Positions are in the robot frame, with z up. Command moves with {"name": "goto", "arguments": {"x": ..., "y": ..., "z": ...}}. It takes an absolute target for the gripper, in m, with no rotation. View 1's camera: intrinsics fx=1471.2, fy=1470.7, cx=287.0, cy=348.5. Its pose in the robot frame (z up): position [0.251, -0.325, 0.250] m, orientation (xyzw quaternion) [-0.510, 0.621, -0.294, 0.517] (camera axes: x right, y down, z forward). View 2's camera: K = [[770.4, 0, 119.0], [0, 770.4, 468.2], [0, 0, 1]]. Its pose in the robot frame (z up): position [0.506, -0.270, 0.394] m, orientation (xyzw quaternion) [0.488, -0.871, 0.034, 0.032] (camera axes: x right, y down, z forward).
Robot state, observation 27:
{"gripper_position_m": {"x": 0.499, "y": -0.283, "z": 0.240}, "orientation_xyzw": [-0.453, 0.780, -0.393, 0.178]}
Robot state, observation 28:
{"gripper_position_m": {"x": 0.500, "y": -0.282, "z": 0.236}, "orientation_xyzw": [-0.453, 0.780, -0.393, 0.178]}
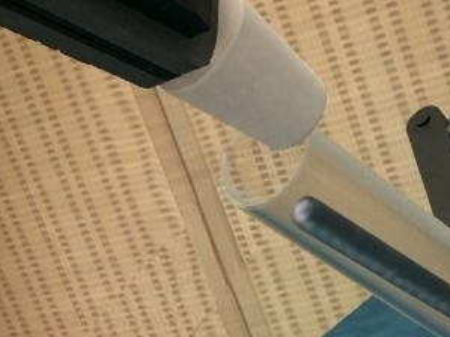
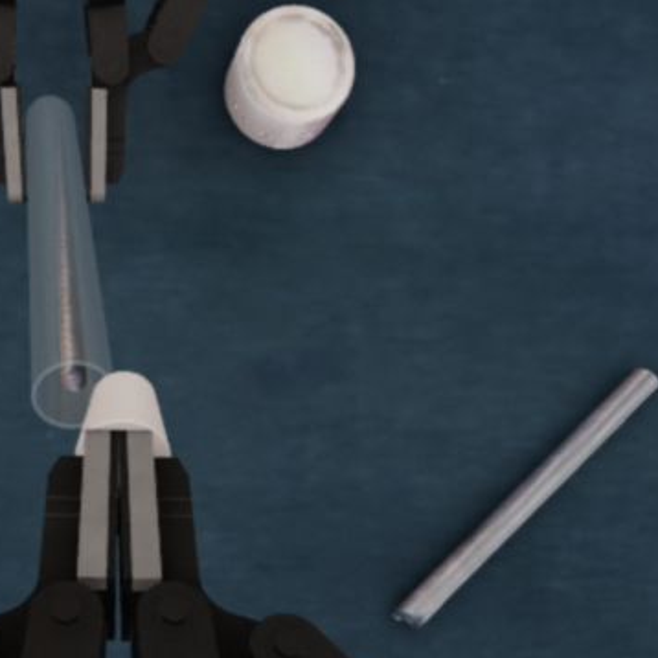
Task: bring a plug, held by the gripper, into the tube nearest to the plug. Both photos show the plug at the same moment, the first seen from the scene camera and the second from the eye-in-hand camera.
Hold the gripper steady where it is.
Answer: {"name": "goto", "arguments": {"x": 0.500, "y": -0.282, "z": 0.236}}
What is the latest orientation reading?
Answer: [-0.453, 0.780, -0.393, 0.178]
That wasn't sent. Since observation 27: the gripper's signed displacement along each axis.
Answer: {"x": 0.001, "y": 0.001, "z": -0.004}
